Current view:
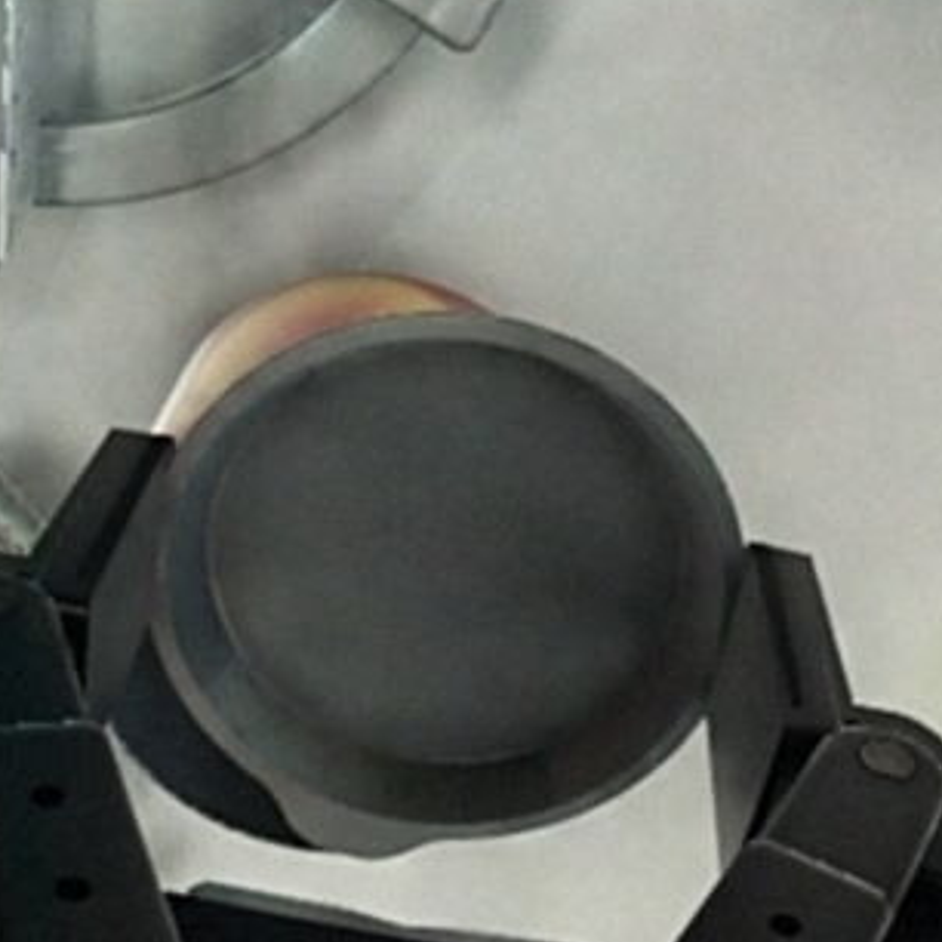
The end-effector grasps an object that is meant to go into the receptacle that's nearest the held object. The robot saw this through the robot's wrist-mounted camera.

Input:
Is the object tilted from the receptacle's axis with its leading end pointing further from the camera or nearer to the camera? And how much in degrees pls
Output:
0°
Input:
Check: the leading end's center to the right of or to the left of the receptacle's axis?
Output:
Right
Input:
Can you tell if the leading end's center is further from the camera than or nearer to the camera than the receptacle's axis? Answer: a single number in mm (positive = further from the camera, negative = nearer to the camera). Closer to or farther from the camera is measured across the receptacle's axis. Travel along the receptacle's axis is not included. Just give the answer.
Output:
-19.5
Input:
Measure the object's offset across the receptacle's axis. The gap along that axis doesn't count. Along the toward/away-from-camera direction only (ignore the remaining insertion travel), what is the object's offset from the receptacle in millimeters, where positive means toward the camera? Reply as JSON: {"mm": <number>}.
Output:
{"mm": 19.5}
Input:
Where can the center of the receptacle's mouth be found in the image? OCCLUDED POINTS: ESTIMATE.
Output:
(321, 658)
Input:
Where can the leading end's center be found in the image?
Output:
(446, 563)
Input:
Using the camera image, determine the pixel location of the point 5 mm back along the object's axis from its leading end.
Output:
(444, 584)
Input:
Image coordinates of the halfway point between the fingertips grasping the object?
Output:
(453, 536)
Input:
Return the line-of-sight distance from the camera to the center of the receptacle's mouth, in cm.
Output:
18.7 cm
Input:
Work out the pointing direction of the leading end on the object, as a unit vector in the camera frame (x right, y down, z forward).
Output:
[0.06, -0.38, 0.92]
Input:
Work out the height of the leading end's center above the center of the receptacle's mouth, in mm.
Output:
5.7 mm
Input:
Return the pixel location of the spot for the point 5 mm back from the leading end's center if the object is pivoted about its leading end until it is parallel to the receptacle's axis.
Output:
(443, 584)
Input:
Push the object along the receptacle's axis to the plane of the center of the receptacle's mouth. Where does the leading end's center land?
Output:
(449, 540)
